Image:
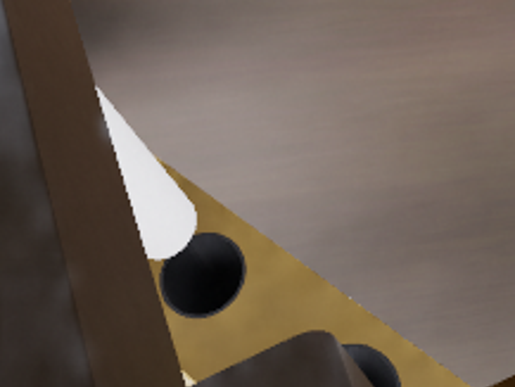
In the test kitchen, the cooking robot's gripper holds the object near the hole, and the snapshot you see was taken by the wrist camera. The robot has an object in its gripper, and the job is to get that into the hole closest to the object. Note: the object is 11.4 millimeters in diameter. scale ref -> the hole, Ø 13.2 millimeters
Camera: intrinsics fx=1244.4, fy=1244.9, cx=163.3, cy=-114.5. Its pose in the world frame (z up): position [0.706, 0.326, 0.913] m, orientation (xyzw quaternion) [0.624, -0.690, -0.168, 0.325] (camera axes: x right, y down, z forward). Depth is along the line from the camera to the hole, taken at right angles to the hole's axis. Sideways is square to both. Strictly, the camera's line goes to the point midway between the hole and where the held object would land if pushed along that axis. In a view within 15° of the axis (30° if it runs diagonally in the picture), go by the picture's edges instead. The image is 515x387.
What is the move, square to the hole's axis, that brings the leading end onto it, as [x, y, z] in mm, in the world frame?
[0.8, -2.4, 6.5]

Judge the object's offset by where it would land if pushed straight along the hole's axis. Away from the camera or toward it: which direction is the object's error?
Away from the camera.

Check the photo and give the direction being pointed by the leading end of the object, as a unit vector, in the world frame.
[-0.91, -0.41, 0.09]

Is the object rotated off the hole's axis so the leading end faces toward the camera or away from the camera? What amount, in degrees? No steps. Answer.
7° toward

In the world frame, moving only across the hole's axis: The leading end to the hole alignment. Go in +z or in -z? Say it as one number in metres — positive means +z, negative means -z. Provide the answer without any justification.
0.006

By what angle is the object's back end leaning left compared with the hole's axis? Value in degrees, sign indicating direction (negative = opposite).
4

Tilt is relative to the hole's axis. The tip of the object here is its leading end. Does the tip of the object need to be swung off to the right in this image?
No.

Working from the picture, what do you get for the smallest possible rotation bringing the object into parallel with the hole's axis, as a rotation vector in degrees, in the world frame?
[2, -5, -6]
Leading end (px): (166, 229)
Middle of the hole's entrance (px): (202, 274)
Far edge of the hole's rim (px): (182, 244)
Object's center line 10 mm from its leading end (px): (138, 196)
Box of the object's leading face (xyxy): [134, 197, 198, 262]
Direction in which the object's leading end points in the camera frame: [0.43, 0.67, 0.60]
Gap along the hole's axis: 0.006 m
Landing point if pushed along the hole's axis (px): (177, 246)
